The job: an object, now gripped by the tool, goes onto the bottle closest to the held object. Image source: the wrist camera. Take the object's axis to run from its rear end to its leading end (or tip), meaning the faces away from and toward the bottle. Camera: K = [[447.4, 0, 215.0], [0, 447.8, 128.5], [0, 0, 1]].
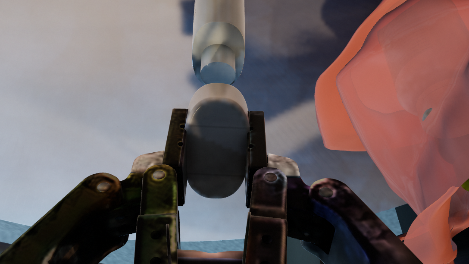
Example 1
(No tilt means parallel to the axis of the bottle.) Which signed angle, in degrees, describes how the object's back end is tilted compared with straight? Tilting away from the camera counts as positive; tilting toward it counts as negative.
-27°

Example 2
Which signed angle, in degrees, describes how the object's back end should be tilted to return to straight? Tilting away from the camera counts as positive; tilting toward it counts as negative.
+27°

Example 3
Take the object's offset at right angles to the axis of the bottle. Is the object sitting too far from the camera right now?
No

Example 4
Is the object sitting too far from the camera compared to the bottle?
No

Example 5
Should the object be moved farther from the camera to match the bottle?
Yes
